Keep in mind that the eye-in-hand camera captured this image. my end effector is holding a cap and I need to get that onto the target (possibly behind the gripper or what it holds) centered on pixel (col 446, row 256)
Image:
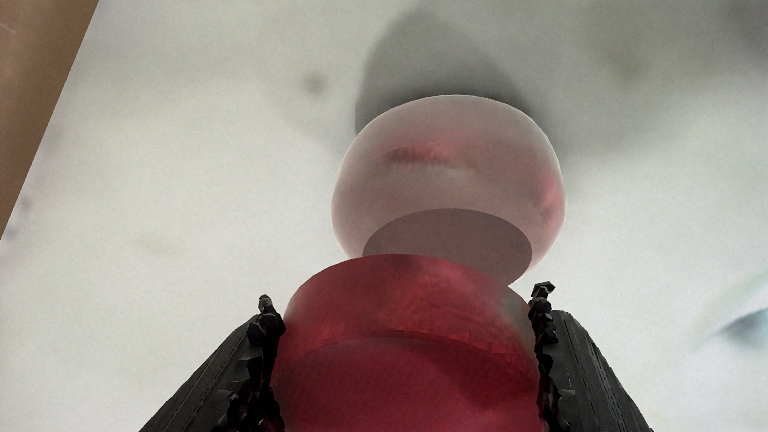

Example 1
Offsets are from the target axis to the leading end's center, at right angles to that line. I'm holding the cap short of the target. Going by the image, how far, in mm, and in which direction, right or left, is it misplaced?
4.9 mm, left
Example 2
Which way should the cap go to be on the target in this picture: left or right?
right
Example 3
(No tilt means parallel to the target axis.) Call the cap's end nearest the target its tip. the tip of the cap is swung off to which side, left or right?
right
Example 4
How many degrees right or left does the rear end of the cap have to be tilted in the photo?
2° right.
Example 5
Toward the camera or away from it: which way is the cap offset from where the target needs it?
Toward
